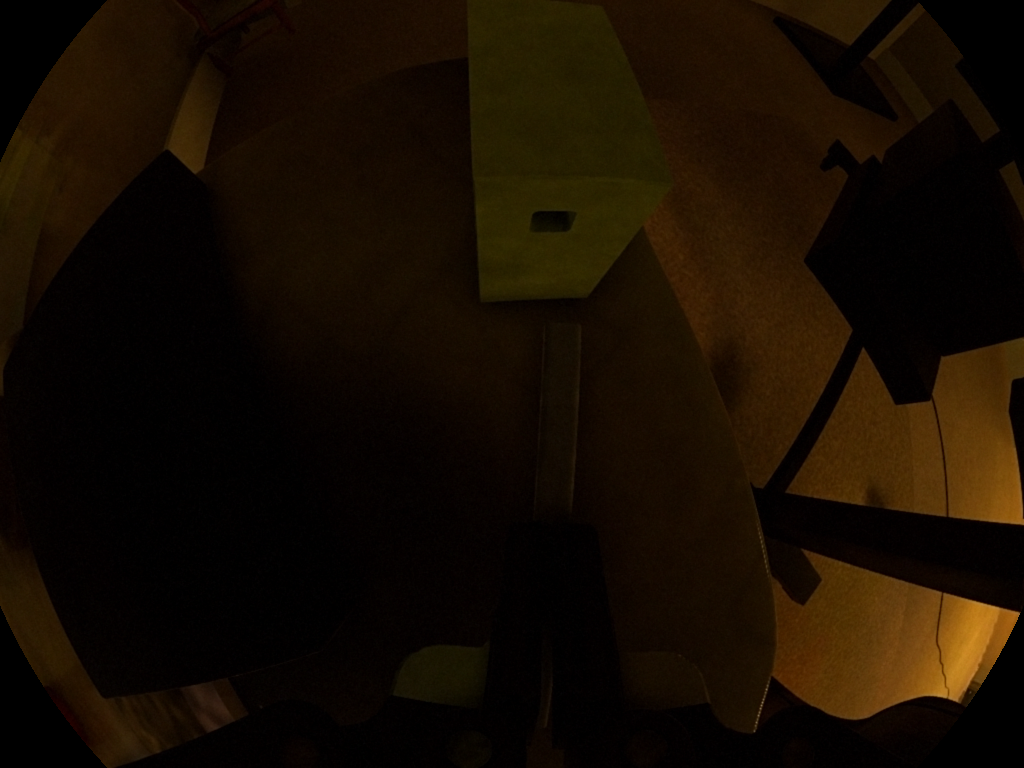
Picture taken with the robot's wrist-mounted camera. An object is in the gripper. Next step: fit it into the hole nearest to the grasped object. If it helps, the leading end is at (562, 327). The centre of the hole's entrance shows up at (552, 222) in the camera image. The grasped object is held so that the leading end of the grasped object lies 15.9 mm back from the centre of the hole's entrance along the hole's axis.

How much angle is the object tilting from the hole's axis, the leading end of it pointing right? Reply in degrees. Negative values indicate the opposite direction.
+8

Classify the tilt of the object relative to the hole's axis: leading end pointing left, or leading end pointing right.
Right

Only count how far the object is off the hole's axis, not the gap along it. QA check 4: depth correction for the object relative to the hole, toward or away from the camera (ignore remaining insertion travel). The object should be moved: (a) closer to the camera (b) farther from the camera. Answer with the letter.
a

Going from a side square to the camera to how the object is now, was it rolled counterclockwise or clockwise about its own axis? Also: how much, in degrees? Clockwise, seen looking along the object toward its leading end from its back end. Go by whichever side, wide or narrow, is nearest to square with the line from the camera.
6° clockwise

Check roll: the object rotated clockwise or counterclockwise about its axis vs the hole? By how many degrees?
5° counterclockwise

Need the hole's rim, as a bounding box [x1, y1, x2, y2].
[528, 211, 578, 232]

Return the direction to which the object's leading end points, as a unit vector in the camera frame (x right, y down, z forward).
[0.06, -1.00, 0.08]

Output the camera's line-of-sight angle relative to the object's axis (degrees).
77

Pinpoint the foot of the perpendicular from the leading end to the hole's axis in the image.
(562, 307)

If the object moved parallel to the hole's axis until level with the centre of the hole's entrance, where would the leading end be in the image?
(553, 254)
